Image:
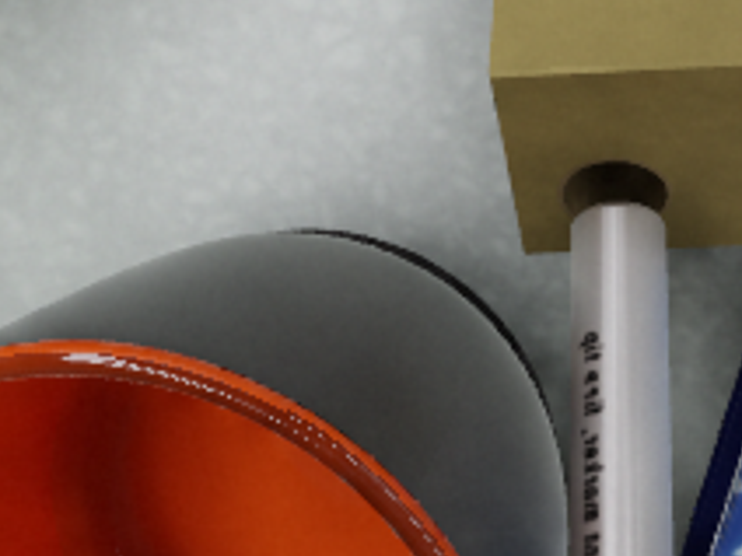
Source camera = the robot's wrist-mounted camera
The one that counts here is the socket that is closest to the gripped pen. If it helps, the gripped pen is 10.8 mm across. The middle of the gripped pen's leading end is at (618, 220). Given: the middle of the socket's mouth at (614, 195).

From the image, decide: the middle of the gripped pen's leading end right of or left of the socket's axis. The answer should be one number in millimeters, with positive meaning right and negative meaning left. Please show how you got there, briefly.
Leading end at (618, 220), socket at (614, 195)
Gap along the axis ≈ 3.4 mm
Pushed straight in, it lands at (618, 196)
Its miss has a component of 3.7 px right
Scale that way ≈ 8.6 px/mm
Offset = 3.7 / 8.6 = 0.4 mm
Answer: 0.4
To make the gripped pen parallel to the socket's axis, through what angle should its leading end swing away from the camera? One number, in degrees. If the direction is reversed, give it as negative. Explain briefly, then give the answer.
Leading end at (618, 220)
30 mm back along its center line: (620, 474)
If it were straight, that would be at (617, 452)
The difference has a component of 26.3 px away from the camera
At about 4.91 px/mm, that's 26.3 / 4.91 = 5.4 mm
Its rear end leans asin(5.4 / 30) = 10° that way, so its leading end points toward the camera
Answer: 10
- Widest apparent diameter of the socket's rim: 105 px
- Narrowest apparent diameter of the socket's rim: 66 px
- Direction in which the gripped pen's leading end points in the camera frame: [0.01, -0.83, 0.55]
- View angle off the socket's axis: 51°
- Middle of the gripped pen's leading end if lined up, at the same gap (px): (614, 218)
